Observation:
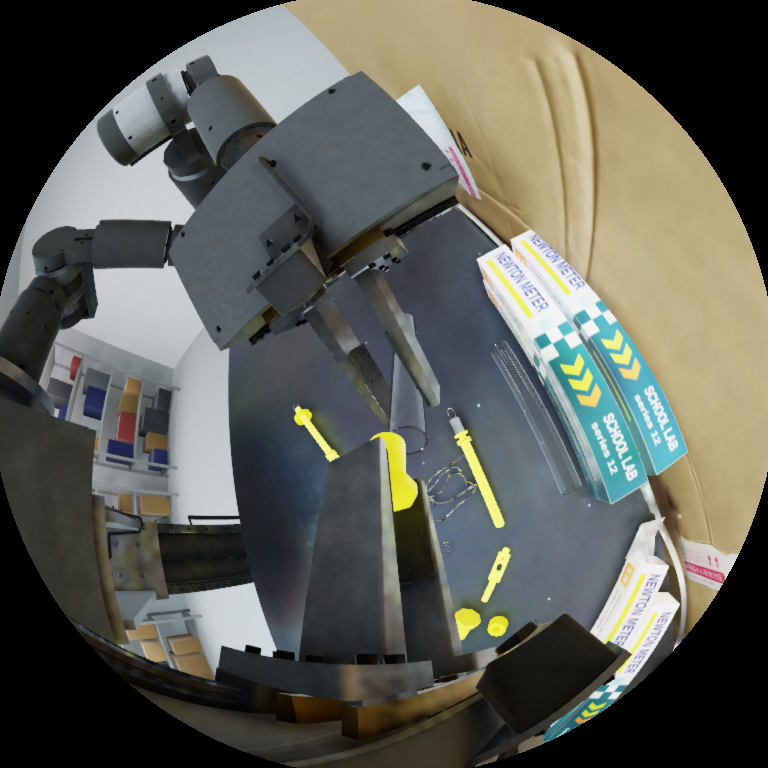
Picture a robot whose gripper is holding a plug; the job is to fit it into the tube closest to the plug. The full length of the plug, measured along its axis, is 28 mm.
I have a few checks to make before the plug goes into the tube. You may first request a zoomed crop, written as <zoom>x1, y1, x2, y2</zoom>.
<zoom>310, 360, 460, 510</zoom>
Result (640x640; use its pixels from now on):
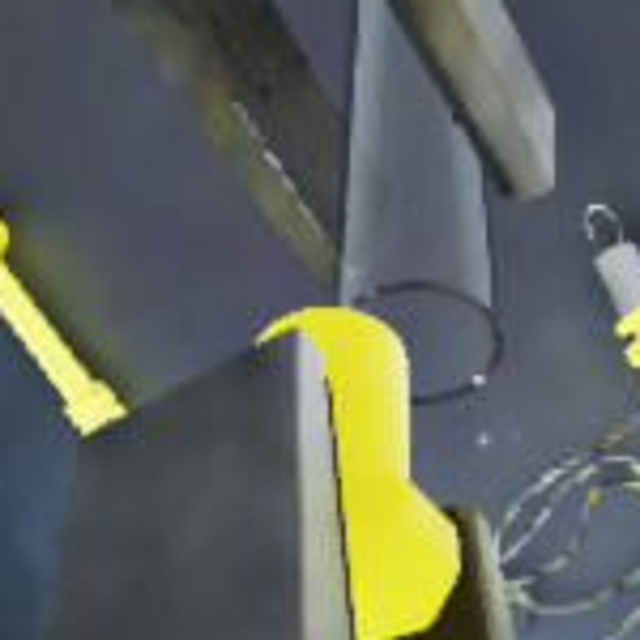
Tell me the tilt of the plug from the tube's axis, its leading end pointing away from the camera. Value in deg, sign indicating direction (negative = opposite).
+0.2
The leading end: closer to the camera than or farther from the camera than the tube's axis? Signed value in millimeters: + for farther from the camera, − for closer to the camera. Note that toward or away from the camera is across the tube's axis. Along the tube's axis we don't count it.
0
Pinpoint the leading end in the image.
x=330, y=358
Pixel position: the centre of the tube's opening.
x=415, y=349
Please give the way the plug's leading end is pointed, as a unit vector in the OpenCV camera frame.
[0.04, -0.56, 0.82]
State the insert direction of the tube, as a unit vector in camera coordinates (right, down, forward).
[0.06, -0.57, 0.82]
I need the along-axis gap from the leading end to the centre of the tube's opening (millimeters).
1
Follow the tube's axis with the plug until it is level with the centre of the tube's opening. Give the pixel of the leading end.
x=330, y=349
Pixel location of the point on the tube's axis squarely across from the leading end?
x=415, y=358
